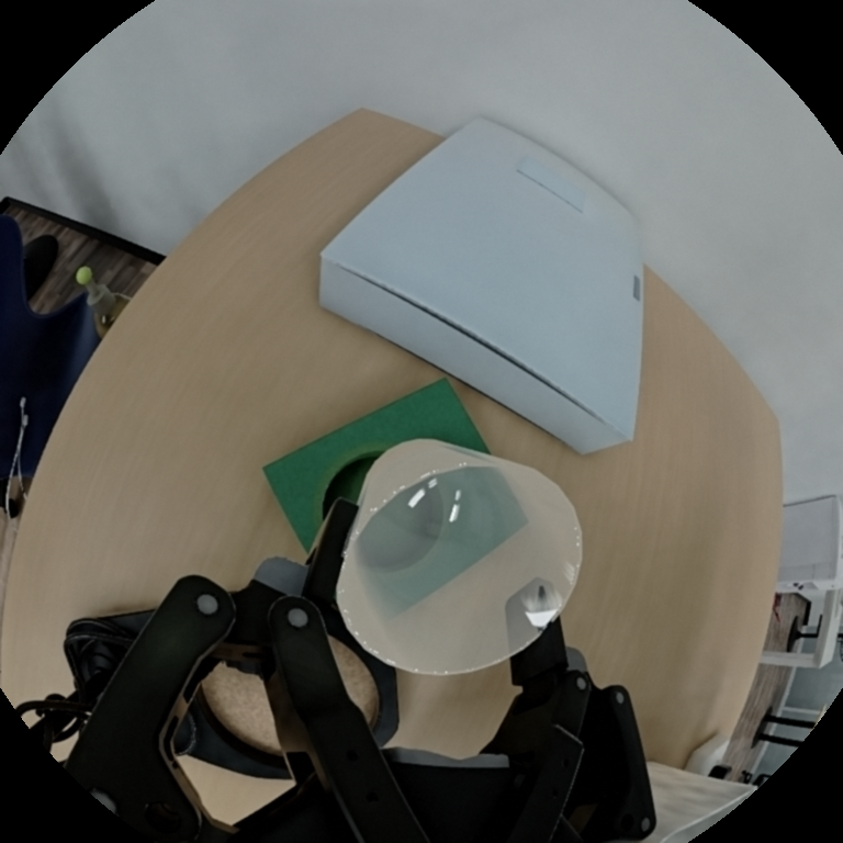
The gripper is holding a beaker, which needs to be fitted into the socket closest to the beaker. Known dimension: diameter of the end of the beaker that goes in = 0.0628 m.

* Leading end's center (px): (422, 498)
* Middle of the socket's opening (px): (384, 511)
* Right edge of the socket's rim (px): (443, 512)
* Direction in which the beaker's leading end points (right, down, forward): [-0.17, -0.10, 0.98]
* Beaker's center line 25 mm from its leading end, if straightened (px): (439, 495)
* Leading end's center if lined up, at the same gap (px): (391, 511)
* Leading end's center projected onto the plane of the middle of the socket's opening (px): (413, 500)
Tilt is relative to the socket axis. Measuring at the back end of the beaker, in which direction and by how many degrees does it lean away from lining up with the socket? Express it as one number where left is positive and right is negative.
+5°
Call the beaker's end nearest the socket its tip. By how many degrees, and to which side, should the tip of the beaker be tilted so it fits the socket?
5° to the left
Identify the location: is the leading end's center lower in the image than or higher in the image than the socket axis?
Higher
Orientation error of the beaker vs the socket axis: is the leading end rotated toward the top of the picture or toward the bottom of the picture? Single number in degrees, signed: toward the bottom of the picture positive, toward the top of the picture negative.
-21
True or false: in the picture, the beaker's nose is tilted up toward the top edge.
True
